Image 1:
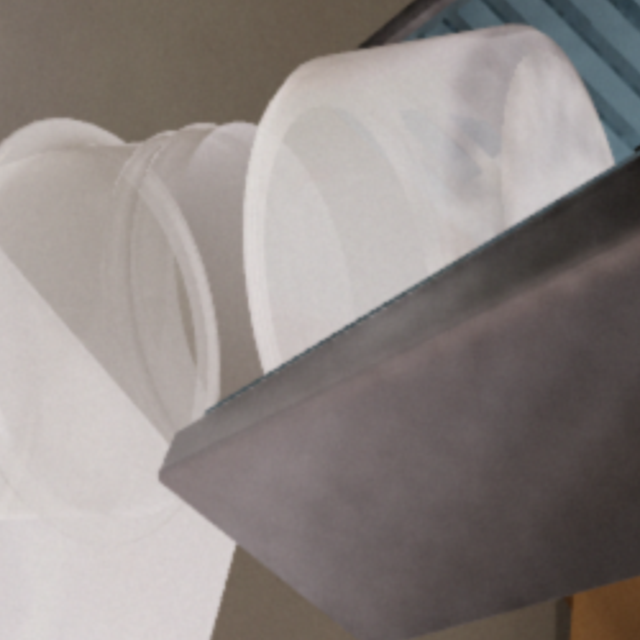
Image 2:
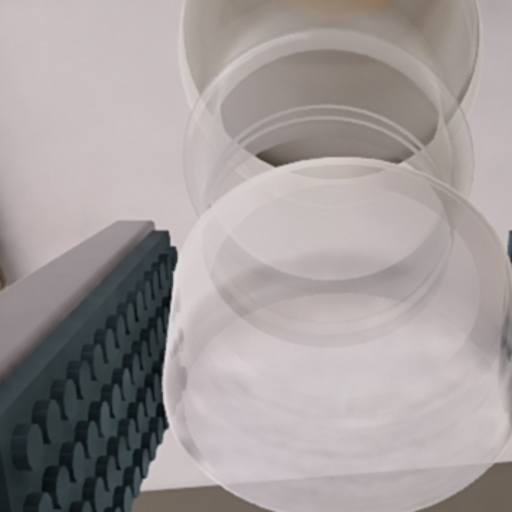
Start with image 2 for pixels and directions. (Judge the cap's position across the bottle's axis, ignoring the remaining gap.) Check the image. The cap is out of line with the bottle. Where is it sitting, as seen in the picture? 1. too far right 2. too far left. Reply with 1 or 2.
1
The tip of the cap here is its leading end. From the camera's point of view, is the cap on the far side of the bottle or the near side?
The far side
